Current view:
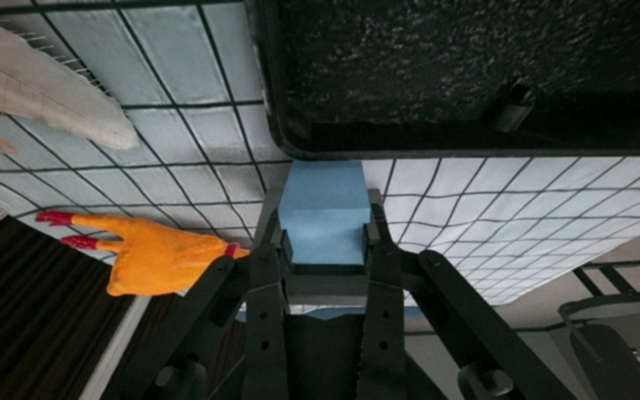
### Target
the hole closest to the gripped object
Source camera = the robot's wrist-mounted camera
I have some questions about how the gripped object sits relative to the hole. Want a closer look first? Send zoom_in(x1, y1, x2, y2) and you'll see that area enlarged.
zoom_in(230, 120, 410, 300)
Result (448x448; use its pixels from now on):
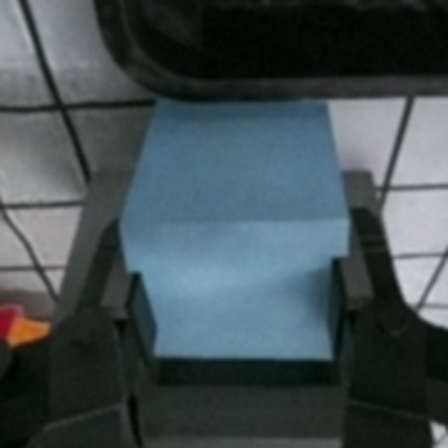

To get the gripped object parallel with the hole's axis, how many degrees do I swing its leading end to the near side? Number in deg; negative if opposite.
-8

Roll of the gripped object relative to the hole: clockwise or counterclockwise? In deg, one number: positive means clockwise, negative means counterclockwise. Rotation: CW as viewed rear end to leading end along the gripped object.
1

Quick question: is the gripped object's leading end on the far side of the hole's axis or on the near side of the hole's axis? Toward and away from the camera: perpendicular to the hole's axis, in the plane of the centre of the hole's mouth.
far side

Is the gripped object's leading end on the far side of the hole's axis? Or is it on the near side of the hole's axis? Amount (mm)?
far side, 3 mm

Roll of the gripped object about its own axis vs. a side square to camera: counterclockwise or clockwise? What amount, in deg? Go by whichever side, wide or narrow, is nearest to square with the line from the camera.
clockwise, 4 degrees

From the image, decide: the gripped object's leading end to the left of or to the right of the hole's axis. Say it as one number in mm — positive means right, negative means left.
0

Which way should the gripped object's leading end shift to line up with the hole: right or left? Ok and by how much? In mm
0 mm
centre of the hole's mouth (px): [244, 300]
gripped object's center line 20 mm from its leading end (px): [240, 233]
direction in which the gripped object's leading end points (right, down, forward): [0.06, 0.76, 0.65]
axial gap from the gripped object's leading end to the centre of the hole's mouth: 6 mm
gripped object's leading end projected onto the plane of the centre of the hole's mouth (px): [243, 292]
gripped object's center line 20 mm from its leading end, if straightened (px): [243, 241]
